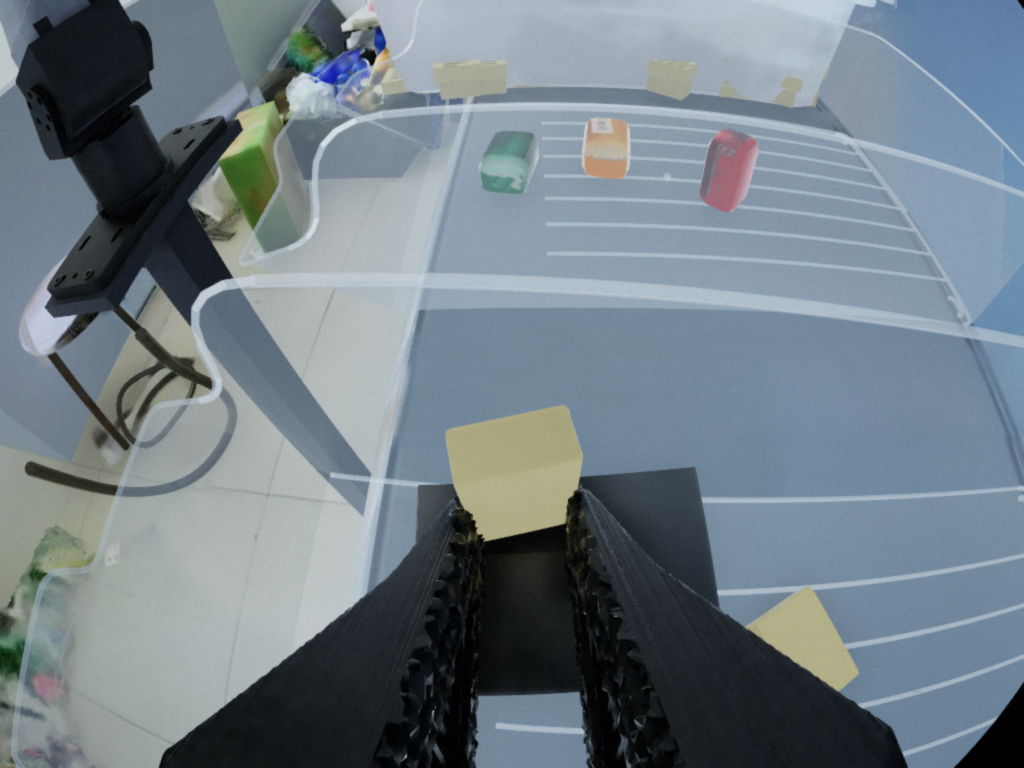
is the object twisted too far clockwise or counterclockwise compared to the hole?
counterclockwise
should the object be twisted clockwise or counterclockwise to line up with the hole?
clockwise
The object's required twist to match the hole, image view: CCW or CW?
CW
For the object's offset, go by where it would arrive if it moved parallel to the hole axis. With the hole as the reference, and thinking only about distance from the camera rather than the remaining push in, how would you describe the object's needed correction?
Closer to the camera
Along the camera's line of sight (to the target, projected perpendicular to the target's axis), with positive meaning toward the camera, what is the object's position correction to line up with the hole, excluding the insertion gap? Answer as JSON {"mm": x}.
{"mm": 2.0}
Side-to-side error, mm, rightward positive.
-0.6 mm
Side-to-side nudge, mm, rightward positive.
0.6 mm
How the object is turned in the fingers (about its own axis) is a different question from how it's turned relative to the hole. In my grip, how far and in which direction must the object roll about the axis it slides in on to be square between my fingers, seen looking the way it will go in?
11° clockwise
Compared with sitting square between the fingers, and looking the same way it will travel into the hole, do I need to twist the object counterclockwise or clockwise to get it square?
clockwise
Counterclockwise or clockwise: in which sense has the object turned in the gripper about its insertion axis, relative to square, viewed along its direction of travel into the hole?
Counterclockwise
